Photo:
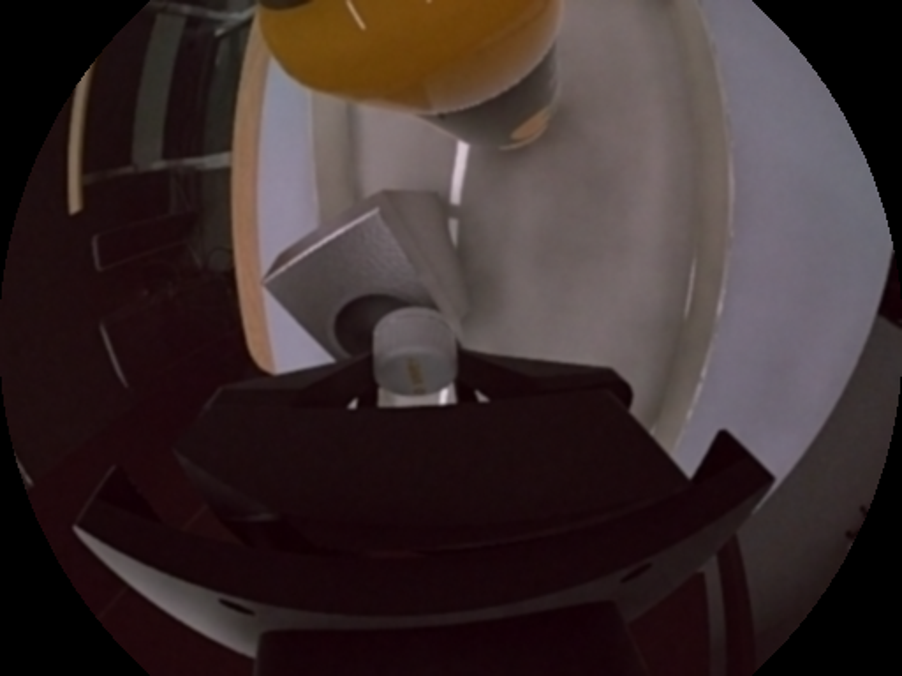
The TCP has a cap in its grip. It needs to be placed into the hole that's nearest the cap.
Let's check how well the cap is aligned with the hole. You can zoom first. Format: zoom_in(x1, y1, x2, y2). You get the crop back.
zoom_in(320, 240, 560, 480)
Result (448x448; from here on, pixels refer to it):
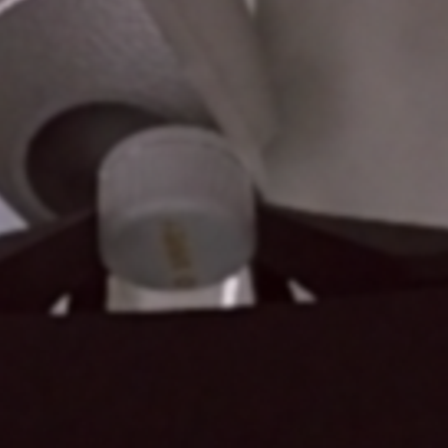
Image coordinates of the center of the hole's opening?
x=109, y=171
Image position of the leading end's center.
x=174, y=179
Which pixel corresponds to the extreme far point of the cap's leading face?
x=172, y=224
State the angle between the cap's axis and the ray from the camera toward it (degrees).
49°
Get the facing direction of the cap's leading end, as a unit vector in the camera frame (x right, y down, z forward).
[-0.11, -0.75, 0.65]
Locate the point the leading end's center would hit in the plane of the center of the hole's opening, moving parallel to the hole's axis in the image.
x=173, y=168
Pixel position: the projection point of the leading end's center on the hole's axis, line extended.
x=108, y=182
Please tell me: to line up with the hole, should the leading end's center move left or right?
left
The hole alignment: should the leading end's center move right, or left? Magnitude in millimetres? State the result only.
left, 13.8 mm
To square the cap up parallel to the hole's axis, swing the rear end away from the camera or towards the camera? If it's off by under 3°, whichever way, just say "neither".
towards
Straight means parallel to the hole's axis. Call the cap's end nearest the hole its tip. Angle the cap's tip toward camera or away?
away
